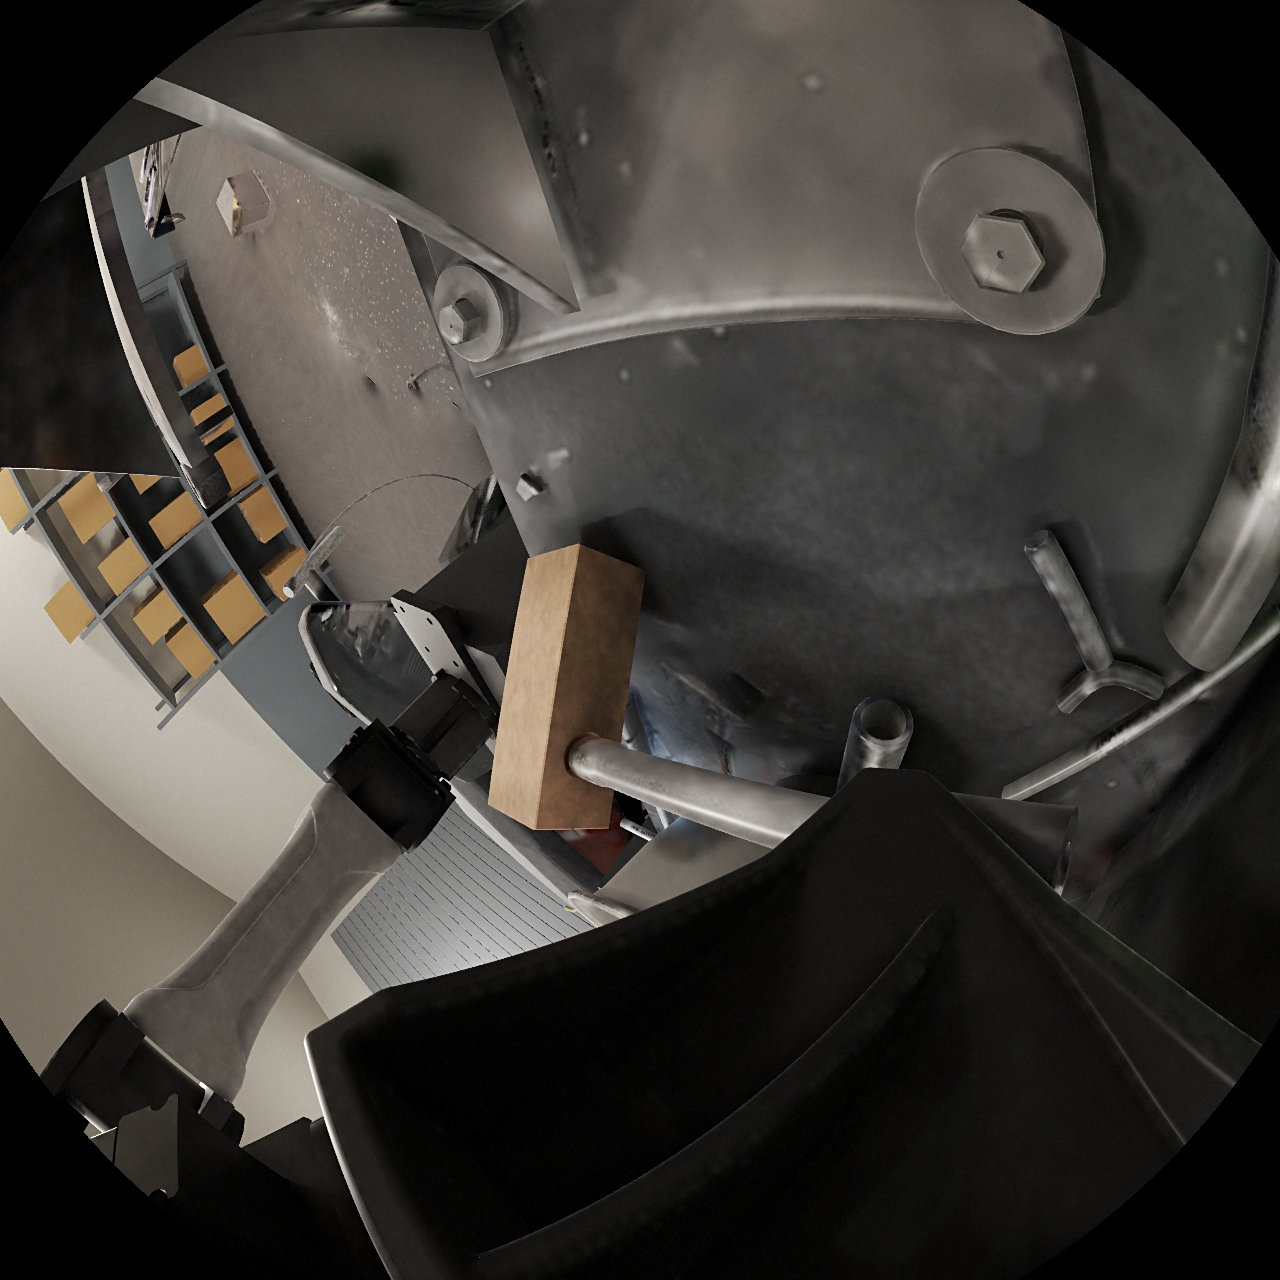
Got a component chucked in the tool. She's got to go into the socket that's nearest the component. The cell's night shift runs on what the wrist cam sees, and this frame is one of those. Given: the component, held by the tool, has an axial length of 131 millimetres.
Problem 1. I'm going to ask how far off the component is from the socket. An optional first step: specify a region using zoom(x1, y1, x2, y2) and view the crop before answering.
zoom(500, 640, 740, 880)
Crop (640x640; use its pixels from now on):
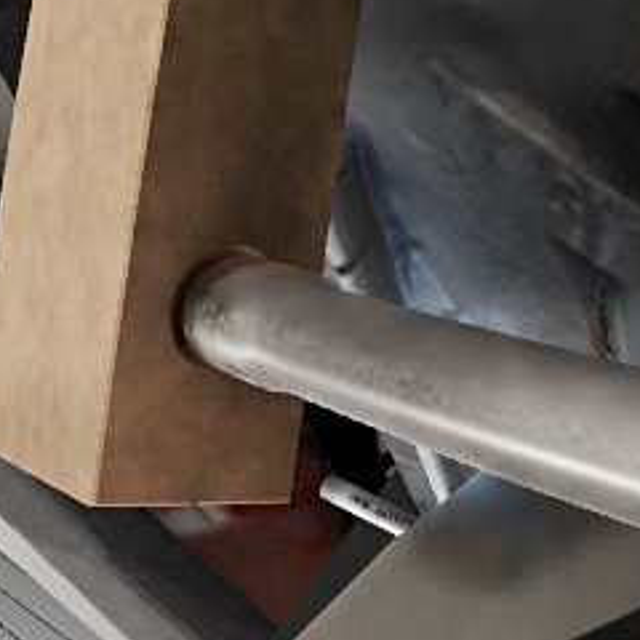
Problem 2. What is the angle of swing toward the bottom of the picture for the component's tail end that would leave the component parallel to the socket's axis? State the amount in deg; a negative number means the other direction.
-2
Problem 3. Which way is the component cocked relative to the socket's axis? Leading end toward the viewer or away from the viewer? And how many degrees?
9° away
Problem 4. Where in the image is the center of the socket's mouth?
[225, 307]
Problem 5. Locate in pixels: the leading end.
[236, 310]
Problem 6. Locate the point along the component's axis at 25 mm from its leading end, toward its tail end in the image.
[349, 348]
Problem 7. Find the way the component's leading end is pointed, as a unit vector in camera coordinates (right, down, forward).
[-0.54, 0.04, 0.84]
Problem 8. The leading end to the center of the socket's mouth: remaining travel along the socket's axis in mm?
2.1 mm
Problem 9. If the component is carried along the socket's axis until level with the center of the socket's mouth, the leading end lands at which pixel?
[225, 307]
